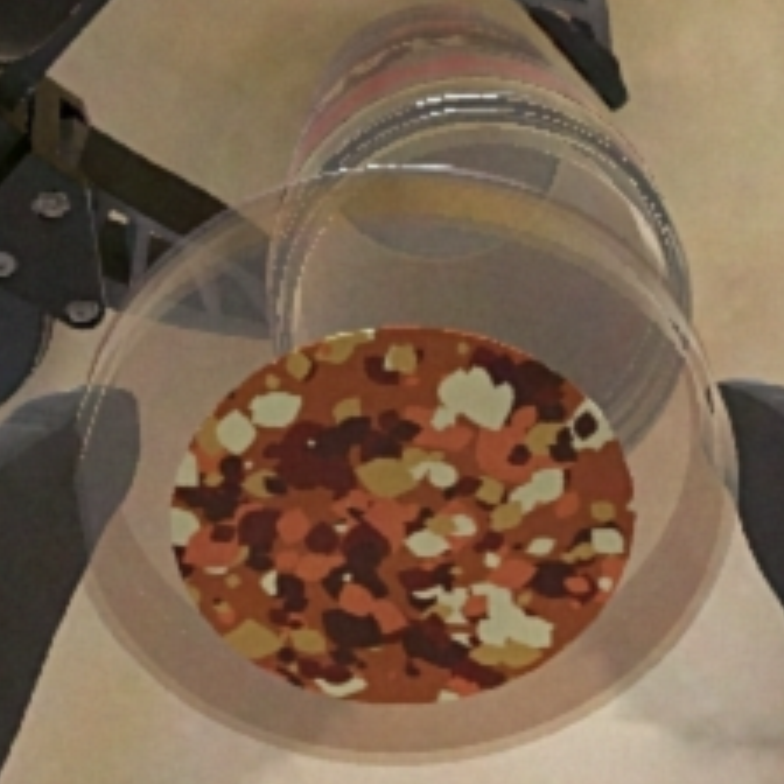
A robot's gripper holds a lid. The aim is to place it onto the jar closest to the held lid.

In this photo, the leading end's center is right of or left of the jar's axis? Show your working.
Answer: Leading end at [401, 453], jar at [485, 333]
Gap along the axis ≈ 38.1 mm
Pushed straight on, it lands at [395, 315]
Its miss has a component of 86.4 px left
Scale that way ≈ 7.24 px/mm
Offset = 86.4 / 7.24 = 11.9 mm
Final answer: Left
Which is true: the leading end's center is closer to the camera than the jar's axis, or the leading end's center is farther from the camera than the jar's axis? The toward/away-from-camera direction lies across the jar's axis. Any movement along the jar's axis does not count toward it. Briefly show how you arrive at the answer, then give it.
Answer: Leading end at [401, 453], jar at [485, 333]
Gap along the axis ≈ 38.1 mm
Pushed straight on, it lands at [395, 315]
Its miss has a component of 30.2 px closer to the camera
Scale that way ≈ 6.73 px/mm
Offset = 30.2 / 6.73 = 4.5 mm
Final answer: Closer
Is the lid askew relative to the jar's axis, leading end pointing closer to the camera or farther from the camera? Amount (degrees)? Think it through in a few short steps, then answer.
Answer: If it were straight, the lid would be seen about 29° from end-on
It's seen about 36° from end-on
Its rear end leans 36 - 29 = 7° farther from the camera, so its leading end points closer to the camera
Final answer: Closer, 7°
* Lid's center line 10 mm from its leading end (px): [403, 515]
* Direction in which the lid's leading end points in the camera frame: [-0.03, -0.38, 0.92]
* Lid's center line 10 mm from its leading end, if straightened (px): [404, 504]
